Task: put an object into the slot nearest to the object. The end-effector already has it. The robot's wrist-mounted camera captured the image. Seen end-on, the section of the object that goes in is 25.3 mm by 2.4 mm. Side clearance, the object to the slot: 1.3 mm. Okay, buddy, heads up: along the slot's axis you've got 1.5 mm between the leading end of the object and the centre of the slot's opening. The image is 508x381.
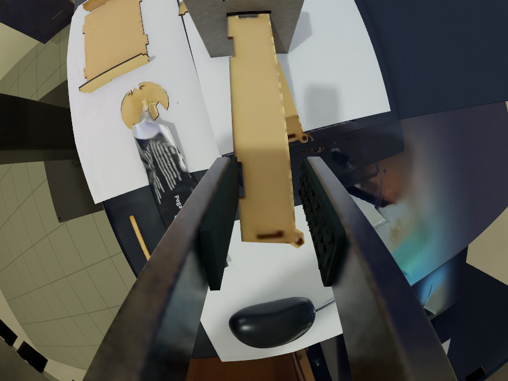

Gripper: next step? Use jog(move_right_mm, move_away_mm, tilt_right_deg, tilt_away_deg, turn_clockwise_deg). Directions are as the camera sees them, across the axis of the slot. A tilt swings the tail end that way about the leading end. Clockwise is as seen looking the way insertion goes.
jog(0.3, -0.4, -1, 12, 0)
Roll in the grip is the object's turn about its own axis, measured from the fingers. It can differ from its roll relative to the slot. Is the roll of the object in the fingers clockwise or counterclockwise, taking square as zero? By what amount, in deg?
Clockwise, 2°
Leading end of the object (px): [248, 15]
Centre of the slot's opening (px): [248, 13]
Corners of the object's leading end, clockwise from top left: [227, 16], [268, 13], [268, 16], [228, 18]
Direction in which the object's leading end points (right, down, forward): [-0.07, -0.99, 0.09]
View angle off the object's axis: 41°
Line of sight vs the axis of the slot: 53°
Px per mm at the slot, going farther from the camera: 0.9
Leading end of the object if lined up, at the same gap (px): [248, 15]
